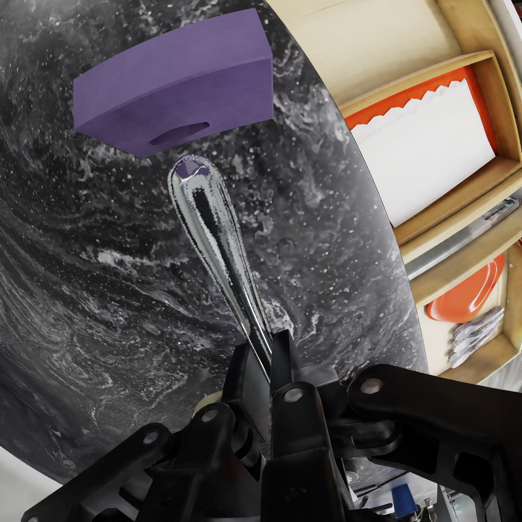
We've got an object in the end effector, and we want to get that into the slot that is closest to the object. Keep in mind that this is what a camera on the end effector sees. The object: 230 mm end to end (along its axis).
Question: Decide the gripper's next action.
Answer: Tilt the object's back end 9° to the left, pivoting on its leading end. Move the object 5.6 mm nearer to the camera. Then guide it straight in.
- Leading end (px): [183, 156]
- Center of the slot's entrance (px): [178, 133]
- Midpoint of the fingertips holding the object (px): [271, 356]
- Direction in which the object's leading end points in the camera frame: [-0.38, -0.91, -0.16]
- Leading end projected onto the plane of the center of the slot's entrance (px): [180, 139]
